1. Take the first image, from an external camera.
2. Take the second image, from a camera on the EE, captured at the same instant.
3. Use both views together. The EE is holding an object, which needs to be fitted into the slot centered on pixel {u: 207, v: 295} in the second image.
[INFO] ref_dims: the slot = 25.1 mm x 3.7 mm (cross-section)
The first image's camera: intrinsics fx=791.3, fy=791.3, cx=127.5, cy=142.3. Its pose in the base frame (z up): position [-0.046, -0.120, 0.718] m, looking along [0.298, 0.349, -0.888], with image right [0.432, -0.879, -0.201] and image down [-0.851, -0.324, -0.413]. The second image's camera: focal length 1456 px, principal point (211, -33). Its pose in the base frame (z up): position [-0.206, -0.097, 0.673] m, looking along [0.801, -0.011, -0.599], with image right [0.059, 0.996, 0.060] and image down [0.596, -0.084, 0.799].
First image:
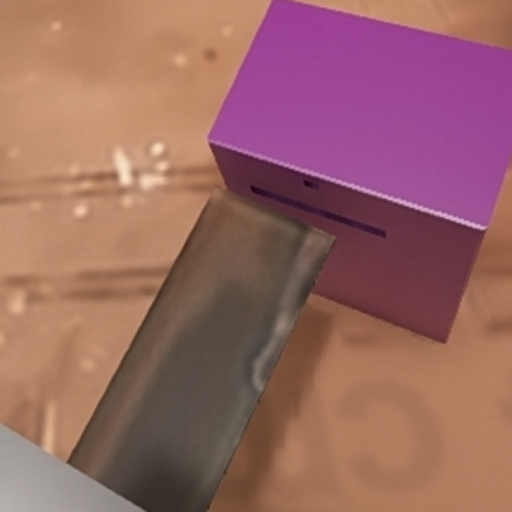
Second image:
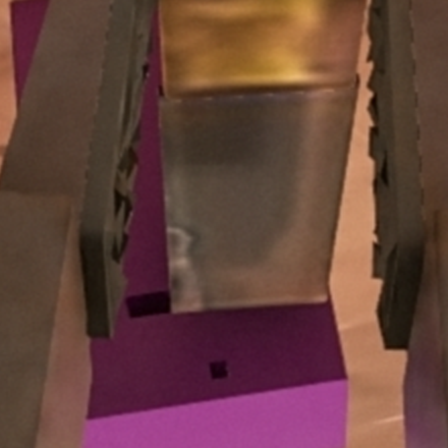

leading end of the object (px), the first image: (274, 211)
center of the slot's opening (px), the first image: (315, 210)
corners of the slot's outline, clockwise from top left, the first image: (249, 184), (385, 231), (385, 238), (252, 192)
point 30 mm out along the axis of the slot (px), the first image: (250, 368)
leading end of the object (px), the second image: (248, 302)
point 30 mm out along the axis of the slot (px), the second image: (194, 202)
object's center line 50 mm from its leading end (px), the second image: (256, 138)
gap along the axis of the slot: 3.9 mm
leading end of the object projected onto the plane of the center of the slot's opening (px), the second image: (249, 313)
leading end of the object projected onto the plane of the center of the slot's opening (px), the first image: (282, 192)

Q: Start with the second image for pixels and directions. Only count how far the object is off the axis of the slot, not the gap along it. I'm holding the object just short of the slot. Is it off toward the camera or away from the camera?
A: It's off toward the camera.

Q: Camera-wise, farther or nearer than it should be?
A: Nearer

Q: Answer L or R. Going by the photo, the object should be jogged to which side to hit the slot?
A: L

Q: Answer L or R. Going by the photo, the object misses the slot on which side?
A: R

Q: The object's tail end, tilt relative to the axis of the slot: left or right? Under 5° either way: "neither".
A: neither

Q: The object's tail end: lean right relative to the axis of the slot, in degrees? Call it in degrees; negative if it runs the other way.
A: +3

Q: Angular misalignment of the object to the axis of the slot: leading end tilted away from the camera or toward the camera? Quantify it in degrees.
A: away, 1°

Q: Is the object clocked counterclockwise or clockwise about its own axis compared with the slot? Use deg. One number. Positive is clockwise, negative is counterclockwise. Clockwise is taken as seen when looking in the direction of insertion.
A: +4

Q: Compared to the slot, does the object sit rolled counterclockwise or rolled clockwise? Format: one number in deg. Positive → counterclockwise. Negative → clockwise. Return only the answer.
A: -4
